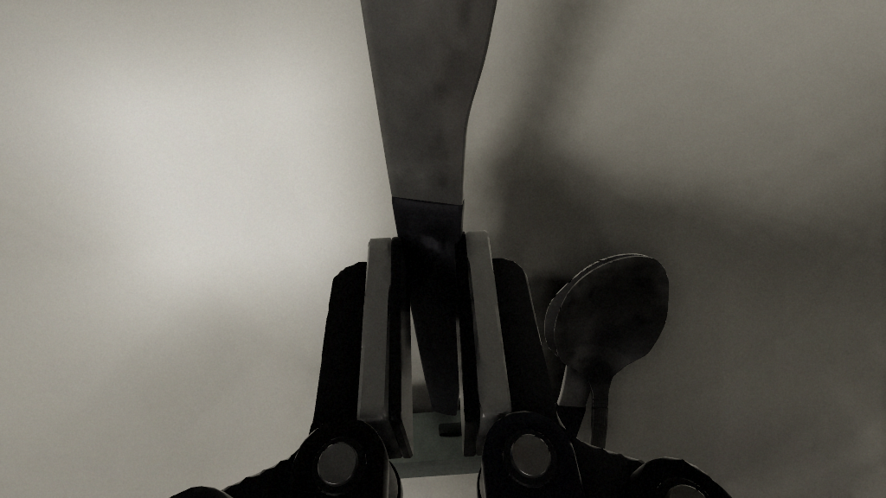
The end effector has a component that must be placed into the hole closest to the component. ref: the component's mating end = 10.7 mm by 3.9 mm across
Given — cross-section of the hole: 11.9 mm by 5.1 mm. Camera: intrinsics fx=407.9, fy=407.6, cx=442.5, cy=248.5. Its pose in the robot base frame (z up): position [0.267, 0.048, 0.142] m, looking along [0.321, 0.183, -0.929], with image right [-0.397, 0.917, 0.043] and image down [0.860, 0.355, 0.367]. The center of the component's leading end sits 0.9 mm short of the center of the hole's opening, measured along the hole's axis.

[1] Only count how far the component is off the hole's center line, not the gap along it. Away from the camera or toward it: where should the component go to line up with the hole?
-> Toward it
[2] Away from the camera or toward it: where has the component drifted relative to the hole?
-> Away from it
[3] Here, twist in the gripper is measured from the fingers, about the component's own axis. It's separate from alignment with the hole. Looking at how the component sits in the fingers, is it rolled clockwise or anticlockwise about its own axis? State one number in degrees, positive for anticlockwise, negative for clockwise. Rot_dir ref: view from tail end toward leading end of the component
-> -15.4
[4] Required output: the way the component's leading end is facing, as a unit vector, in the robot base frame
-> [0.79, 0.40, -0.47]
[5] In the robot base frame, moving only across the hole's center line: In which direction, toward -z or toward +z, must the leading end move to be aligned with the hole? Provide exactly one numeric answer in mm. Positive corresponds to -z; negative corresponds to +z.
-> -6.2
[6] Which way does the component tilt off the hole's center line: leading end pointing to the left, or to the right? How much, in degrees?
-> Right, 0.2°
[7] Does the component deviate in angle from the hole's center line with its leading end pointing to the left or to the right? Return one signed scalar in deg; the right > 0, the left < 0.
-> 0.2
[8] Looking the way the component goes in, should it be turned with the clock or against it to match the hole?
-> Against it
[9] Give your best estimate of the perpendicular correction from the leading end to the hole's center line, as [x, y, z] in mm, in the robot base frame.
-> [1.6, 4.2, 6.2]
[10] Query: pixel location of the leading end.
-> (445,410)
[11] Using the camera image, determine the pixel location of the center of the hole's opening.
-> (454,429)
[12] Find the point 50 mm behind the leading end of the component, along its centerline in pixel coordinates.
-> (440,353)
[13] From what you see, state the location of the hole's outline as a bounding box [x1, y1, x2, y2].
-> [438, 421, 470, 436]
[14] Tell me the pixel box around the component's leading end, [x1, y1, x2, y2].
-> [432, 404, 457, 417]
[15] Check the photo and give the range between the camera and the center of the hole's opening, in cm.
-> 17.0 cm
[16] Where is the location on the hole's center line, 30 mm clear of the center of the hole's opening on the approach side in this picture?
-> (453,402)
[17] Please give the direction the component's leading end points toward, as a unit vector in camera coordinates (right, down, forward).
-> [0.03, 0.64, 0.76]
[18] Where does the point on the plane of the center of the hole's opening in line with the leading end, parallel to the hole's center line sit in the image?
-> (445,411)
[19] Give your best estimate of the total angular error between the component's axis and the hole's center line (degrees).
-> 0.3°
